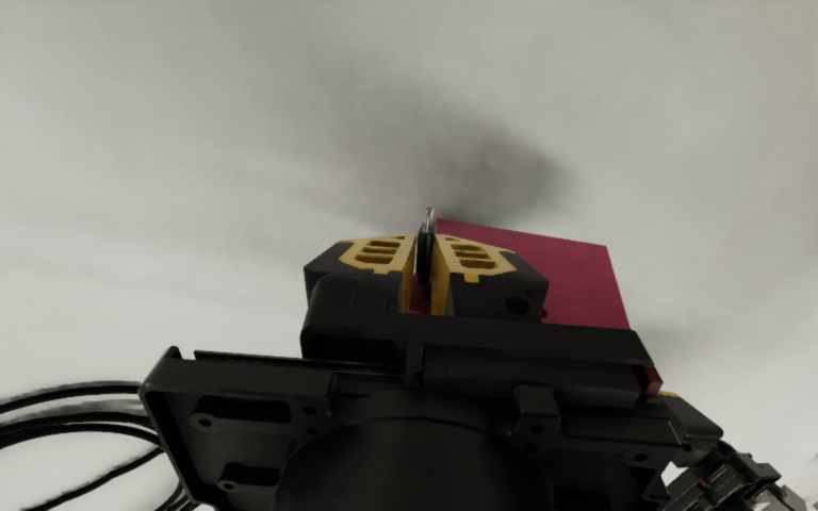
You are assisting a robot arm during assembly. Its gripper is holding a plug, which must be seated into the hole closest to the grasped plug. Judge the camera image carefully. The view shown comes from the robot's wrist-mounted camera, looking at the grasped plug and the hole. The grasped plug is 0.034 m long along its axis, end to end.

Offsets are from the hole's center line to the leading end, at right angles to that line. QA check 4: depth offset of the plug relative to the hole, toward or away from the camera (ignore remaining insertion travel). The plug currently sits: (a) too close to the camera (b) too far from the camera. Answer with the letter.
b
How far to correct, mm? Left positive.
-3 mm
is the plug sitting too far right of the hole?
no
